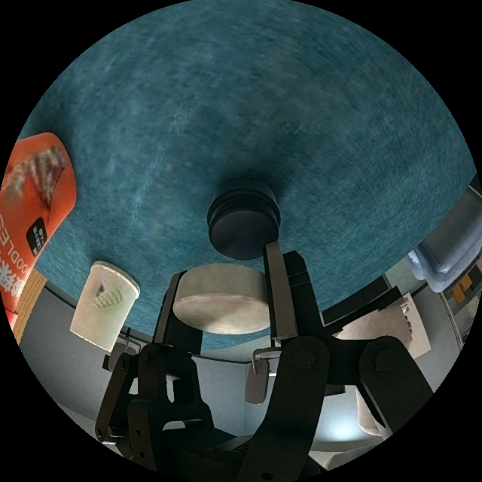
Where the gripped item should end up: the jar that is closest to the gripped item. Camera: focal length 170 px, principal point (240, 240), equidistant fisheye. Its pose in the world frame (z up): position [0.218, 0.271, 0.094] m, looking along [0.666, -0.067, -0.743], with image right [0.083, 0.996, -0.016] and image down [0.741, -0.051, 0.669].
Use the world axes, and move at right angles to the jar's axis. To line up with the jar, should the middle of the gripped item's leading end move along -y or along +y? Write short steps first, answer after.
Move right ≈ 6.3 mm, along [0.13, 0.99, 0.00]
Move to the far side ≈ -8.4 mm, along [0.99, -0.13, 0.00]
y: 6.3 × 0.99 + -8.4 × -0.13 = 7.3 mm
Answer: +y
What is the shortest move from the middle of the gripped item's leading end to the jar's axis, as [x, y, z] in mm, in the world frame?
[-7.5, 7.3, 0.0]
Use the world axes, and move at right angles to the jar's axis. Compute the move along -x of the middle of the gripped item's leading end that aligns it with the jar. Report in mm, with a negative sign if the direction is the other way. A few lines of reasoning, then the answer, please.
Move right ≈ 6.3 mm, along [0.13, 0.99, 0.00]
Move to the far side ≈ -8.4 mm, along [0.99, -0.13, 0.00]
x: 6.3 × 0.13 + -8.4 × 0.99 = -7.5 mm
Answer: +7.5
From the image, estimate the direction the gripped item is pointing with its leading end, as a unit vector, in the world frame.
[-0.01, -0.01, -1.00]
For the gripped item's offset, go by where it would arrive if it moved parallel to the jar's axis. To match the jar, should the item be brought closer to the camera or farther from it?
Closer
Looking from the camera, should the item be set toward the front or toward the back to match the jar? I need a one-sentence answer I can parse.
It should be set toward the front.
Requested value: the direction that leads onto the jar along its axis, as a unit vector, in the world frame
[0.00, 0.00, -1.00]
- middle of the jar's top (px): (243, 238)
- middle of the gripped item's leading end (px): (227, 292)
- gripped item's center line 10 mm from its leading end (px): (225, 314)
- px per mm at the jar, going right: 2.1
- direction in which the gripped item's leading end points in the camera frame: [0.01, -0.68, 0.74]
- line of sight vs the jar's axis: 41 degrees
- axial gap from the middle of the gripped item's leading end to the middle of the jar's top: 24.9 mm
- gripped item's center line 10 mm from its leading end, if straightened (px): (225, 314)
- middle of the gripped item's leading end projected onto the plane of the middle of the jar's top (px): (230, 250)
